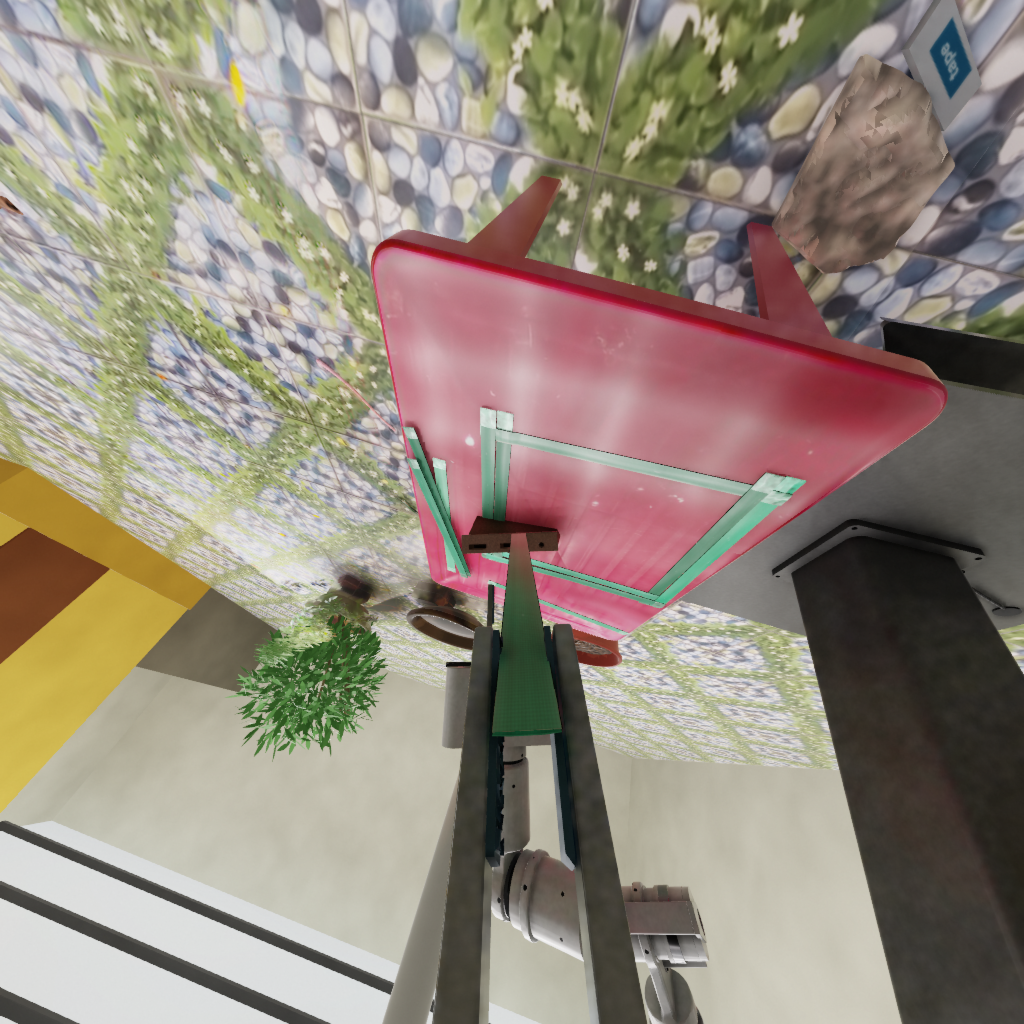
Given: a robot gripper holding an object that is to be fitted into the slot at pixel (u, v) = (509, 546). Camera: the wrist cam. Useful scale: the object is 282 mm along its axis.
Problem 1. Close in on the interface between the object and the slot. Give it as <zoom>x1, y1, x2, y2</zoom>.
<zoom>480, 470, 580, 570</zoom>
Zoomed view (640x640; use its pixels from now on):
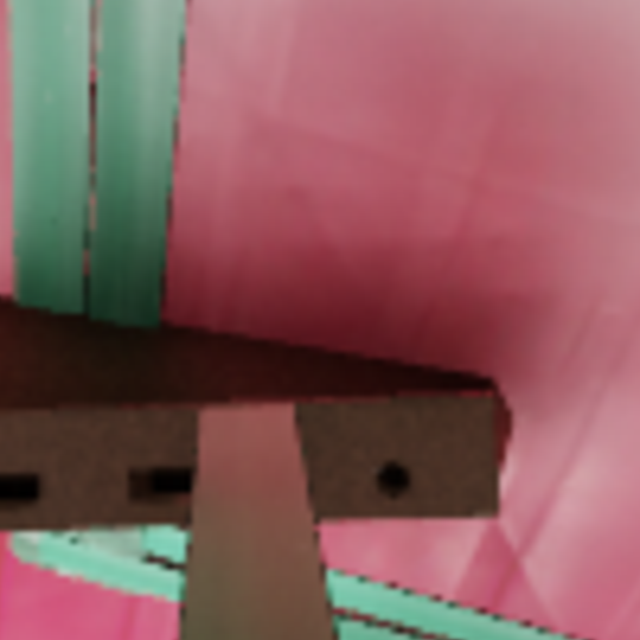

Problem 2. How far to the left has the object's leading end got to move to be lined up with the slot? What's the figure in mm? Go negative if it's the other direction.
13

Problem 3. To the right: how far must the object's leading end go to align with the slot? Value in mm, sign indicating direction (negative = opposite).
-13

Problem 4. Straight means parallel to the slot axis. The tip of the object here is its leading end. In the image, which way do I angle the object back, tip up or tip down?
Tip down

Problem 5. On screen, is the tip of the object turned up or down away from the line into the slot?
up

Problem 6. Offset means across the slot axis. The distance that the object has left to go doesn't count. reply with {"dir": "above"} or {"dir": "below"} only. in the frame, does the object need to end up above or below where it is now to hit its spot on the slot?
{"dir": "below"}

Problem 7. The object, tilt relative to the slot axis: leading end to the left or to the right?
Left

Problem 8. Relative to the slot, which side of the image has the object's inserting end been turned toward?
Left
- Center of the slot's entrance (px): (186,486)
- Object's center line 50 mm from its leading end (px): (249,464)
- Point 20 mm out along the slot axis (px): (173,492)
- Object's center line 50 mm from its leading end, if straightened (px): (218,415)
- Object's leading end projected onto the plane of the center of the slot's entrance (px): (259,407)
